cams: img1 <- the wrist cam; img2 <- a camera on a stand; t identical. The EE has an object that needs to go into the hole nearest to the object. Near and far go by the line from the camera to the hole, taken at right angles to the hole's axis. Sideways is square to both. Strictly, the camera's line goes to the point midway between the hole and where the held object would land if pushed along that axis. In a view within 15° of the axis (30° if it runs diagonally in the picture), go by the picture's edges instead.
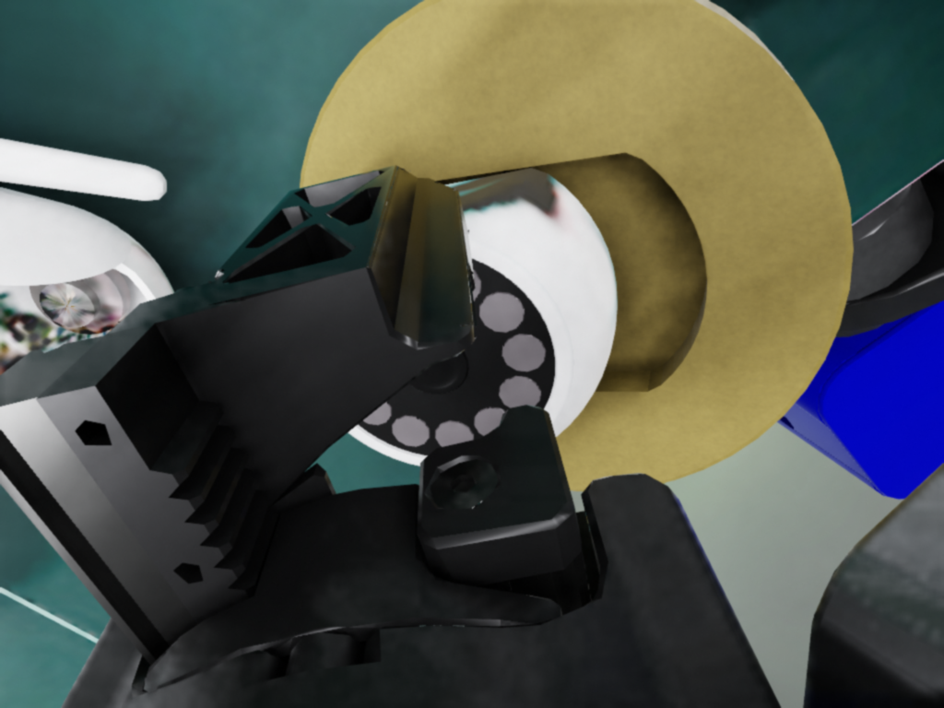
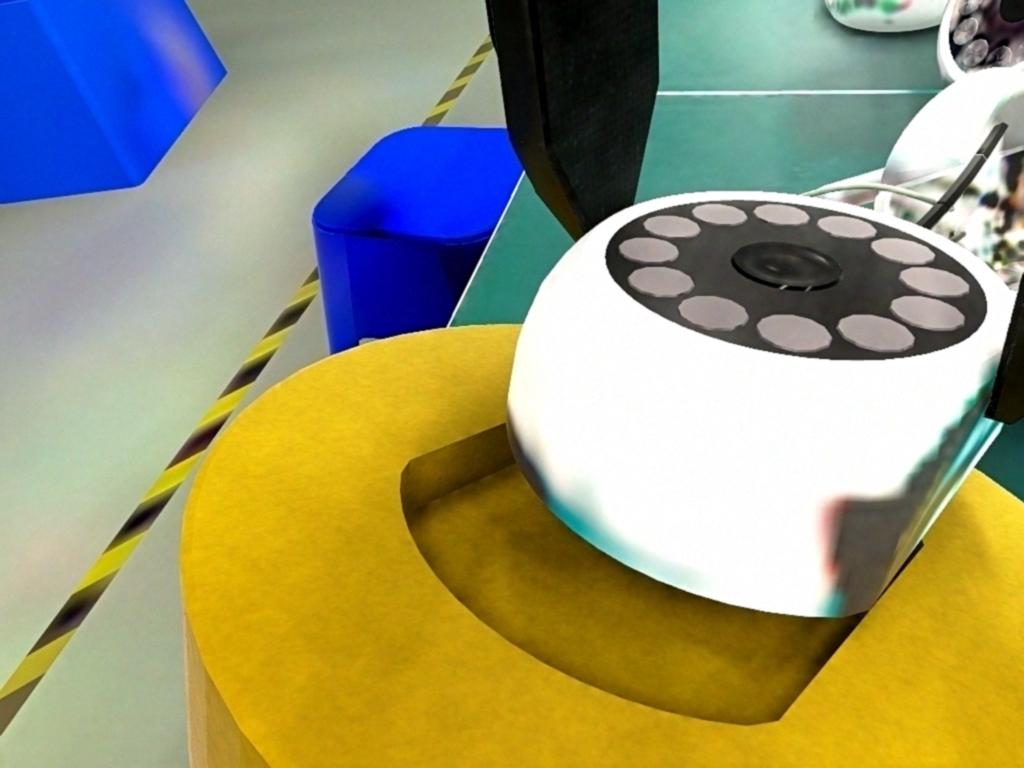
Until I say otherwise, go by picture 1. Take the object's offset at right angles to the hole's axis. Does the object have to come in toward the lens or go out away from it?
in
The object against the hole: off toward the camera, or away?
away
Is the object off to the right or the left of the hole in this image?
The left
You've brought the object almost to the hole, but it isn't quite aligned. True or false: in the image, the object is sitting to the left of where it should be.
True
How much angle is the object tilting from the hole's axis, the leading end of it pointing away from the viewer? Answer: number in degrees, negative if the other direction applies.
7
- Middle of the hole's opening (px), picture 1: (535, 291)
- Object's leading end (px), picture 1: (454, 305)
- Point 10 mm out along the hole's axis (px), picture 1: (525, 308)
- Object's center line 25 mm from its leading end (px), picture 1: (436, 355)
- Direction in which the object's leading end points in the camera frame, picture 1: [0.14, -0.51, 0.85]
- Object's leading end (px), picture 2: (750, 423)
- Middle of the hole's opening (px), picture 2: (667, 502)
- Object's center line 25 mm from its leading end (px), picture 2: (781, 289)
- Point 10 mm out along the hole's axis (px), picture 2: (683, 448)
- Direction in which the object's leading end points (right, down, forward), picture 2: [-0.01, 0.83, 0.56]
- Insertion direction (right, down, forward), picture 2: [-0.15, 0.88, 0.44]
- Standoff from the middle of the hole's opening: 9.2 mm
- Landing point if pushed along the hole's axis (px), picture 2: (735, 469)
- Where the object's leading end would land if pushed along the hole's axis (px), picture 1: (466, 289)
